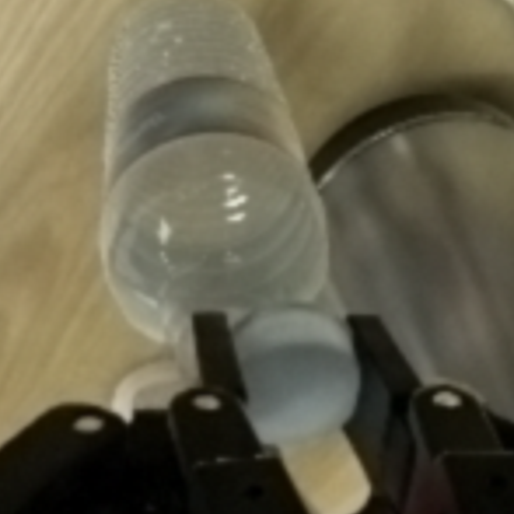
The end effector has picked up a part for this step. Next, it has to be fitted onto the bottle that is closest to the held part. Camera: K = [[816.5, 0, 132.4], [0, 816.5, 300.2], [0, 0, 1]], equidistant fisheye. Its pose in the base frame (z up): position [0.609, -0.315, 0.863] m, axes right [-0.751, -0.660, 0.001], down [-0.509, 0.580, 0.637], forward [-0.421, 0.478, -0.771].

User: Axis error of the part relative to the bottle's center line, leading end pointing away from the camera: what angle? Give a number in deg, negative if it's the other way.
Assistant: 7
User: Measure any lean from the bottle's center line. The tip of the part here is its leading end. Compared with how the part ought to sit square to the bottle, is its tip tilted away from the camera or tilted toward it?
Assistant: Away from the camera
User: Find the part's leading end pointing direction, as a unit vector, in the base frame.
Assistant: [-0.10, 0.09, -0.99]
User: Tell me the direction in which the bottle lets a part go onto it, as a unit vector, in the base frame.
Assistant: [0.00, 0.00, -1.00]
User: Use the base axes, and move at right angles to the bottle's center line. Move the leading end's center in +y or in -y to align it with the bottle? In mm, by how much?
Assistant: +y, 19.5 mm
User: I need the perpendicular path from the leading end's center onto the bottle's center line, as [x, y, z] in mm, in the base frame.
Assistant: [-5.4, 19.5, 0.0]
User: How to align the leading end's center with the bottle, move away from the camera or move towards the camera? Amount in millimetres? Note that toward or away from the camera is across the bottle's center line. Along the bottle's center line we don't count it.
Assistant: away, 15.9 mm
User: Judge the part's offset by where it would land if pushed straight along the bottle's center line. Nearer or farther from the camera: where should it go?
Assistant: farther
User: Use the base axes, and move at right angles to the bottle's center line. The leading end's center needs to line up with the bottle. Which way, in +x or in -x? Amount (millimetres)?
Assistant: -x, 5.4 mm
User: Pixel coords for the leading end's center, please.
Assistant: [287, 360]
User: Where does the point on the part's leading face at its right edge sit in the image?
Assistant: [356, 347]
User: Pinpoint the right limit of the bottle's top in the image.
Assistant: [280, 339]
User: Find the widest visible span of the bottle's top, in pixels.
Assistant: 105 px
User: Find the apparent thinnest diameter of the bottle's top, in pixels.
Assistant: 76 px
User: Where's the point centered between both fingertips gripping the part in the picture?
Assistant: [282, 353]
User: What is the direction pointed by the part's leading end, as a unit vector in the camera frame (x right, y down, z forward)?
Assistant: [0.02, -0.53, 0.85]
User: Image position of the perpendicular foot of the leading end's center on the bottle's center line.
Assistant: [237, 420]
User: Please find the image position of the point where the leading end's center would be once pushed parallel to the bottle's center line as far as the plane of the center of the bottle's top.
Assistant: [272, 289]
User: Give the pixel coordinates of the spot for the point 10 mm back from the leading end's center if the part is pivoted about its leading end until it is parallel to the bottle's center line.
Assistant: [294, 395]
